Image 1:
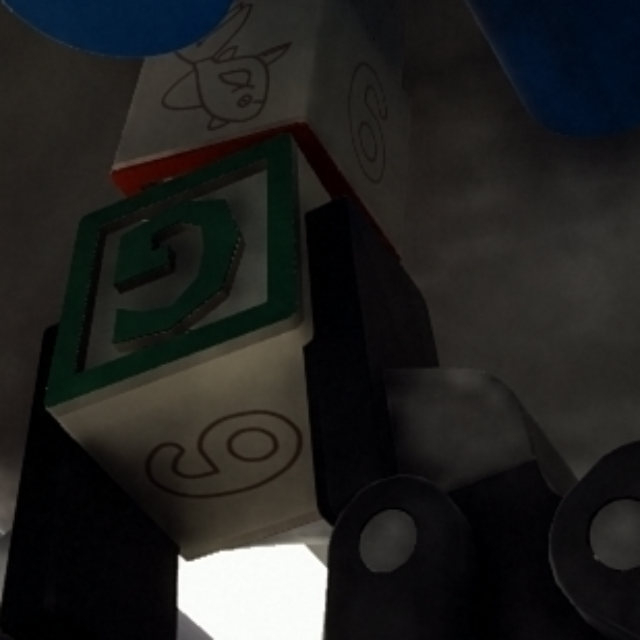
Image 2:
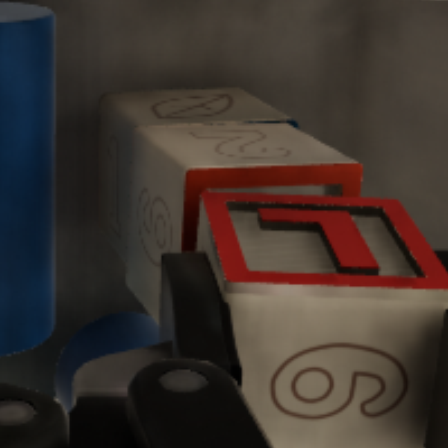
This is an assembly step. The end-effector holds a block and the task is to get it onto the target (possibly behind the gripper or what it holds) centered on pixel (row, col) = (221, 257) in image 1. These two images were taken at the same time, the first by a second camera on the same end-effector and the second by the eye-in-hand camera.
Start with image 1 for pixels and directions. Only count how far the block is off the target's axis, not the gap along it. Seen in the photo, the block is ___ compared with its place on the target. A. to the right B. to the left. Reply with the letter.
B
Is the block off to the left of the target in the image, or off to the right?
It's off to the left.
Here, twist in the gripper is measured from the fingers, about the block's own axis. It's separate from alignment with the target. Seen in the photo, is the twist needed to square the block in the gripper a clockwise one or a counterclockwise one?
It's a counterclockwise twist.
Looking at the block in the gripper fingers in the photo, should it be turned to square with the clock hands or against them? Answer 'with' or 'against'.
against
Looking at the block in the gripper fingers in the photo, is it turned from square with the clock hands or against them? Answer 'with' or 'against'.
with
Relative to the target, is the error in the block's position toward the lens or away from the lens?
Toward the lens
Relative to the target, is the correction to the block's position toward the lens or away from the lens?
Away from the lens
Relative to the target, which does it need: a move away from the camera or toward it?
away
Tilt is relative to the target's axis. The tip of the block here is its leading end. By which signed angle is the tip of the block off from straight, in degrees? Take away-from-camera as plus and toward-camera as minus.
+12.2°
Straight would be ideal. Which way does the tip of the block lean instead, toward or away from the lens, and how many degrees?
Away from the lens, 12.2°
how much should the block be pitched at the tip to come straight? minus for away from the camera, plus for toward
+12.2°
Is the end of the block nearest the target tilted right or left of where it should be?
left
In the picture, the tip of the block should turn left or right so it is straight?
right
